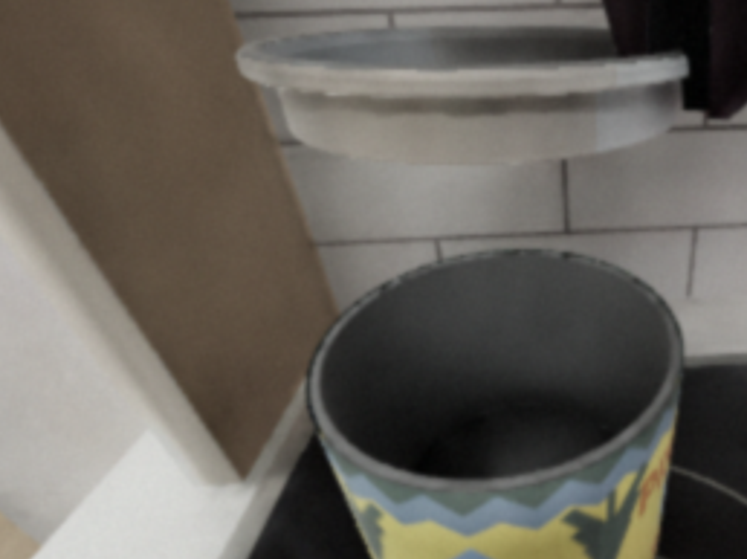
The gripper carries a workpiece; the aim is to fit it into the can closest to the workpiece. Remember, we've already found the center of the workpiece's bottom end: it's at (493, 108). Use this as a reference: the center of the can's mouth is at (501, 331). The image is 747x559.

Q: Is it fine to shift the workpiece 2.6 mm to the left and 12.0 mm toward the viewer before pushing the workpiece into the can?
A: Yes. It's already straight, so go ahead.
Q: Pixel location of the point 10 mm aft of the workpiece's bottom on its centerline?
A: (487, 38)
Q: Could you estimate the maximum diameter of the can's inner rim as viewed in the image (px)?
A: 352 px
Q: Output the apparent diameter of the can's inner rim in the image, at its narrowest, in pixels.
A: 221 px
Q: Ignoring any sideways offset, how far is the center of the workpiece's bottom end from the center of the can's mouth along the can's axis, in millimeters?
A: 35.1 mm
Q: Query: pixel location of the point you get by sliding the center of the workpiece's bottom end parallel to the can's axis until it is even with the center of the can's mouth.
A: (511, 293)
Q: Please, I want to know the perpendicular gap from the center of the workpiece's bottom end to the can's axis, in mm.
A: 12.3 mm
